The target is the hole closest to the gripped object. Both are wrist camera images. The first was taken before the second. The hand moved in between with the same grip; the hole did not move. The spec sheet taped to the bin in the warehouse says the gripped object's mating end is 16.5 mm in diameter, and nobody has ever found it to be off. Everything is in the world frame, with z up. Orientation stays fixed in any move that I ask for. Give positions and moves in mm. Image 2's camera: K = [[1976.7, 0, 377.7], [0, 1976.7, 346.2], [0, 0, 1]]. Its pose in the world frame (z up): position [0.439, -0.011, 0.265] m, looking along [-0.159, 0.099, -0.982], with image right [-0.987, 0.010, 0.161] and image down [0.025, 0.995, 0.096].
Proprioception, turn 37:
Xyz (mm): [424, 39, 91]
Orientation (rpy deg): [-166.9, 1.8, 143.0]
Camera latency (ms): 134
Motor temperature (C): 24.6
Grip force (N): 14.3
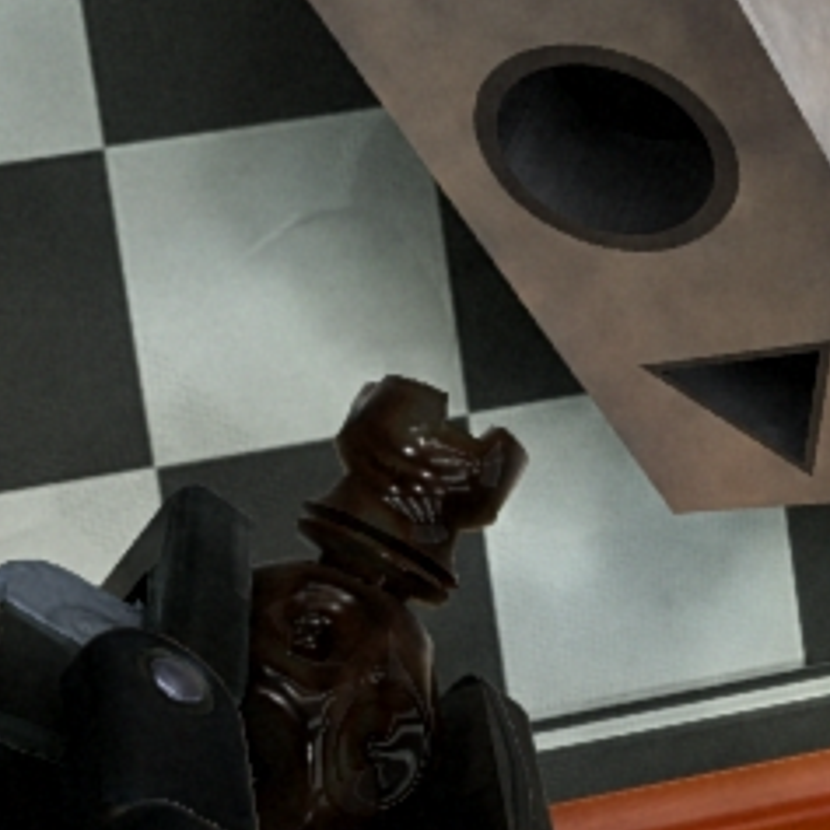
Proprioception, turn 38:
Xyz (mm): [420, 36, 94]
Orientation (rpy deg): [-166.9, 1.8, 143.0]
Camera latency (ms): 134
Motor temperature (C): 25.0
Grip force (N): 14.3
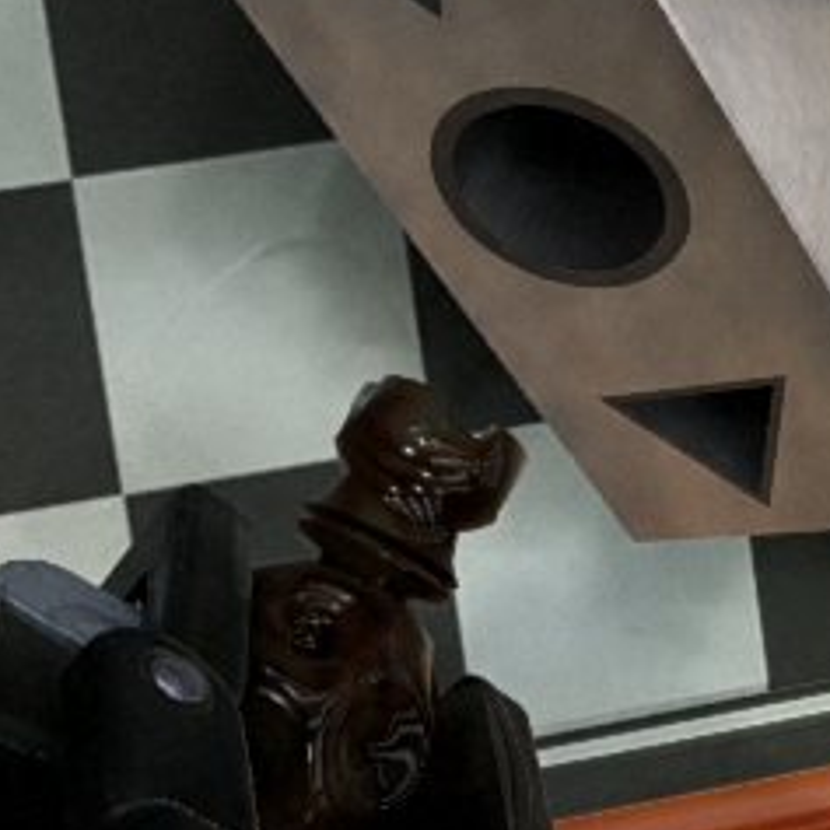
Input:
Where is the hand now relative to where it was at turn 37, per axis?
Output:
[-4, -3, 3]
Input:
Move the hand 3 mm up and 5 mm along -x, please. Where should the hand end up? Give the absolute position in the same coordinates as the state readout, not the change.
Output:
[415, 36, 97]
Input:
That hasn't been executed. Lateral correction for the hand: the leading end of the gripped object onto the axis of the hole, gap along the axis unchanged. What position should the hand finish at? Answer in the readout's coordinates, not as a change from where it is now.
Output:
[420, 36, 94]
